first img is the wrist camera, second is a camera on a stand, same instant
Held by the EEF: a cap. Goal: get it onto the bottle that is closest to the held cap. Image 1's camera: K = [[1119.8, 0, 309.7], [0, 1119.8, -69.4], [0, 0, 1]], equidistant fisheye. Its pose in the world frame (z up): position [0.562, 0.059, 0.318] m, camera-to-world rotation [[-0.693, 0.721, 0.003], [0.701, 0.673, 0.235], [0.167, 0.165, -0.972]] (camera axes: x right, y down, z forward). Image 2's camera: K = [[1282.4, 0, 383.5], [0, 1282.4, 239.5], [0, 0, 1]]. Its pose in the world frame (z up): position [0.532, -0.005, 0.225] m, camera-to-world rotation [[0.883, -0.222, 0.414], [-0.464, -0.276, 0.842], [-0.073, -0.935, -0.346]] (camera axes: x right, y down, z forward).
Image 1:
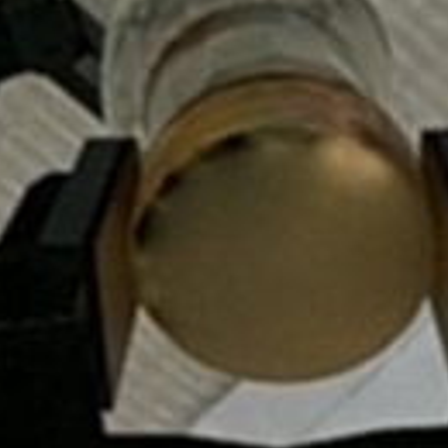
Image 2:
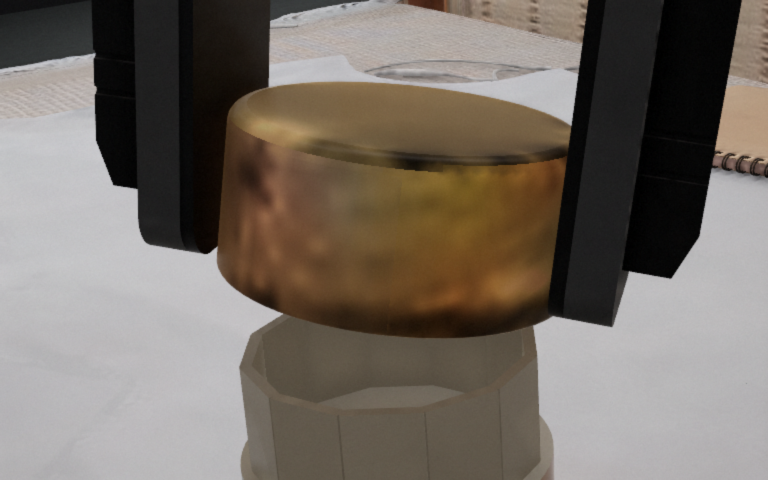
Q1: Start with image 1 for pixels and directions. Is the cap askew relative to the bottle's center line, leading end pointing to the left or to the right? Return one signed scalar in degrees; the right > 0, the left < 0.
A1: 10
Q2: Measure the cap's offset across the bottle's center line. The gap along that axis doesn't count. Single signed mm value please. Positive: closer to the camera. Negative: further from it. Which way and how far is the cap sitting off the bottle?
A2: -2.1
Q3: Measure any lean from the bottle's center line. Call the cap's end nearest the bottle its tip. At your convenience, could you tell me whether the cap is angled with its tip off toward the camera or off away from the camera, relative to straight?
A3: Toward
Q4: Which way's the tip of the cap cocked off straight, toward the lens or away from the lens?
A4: Toward
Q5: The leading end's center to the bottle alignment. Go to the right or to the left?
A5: Right
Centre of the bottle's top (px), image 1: (276, 165)
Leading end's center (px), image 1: (281, 200)
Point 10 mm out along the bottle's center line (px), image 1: (286, 190)
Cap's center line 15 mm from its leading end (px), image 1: (281, 255)
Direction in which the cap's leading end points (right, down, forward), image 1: [-0.02, -0.26, 0.96]
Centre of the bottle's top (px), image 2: (389, 344)
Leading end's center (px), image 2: (393, 272)
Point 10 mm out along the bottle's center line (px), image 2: (382, 264)
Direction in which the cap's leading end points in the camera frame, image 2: [-0.09, 0.95, 0.30]
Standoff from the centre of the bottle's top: 8.1 mm
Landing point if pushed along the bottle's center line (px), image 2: (397, 336)
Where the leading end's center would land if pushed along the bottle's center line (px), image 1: (274, 179)
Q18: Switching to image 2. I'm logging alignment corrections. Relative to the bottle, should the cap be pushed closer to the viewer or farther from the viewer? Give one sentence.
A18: It should be pushed closer to the viewer.
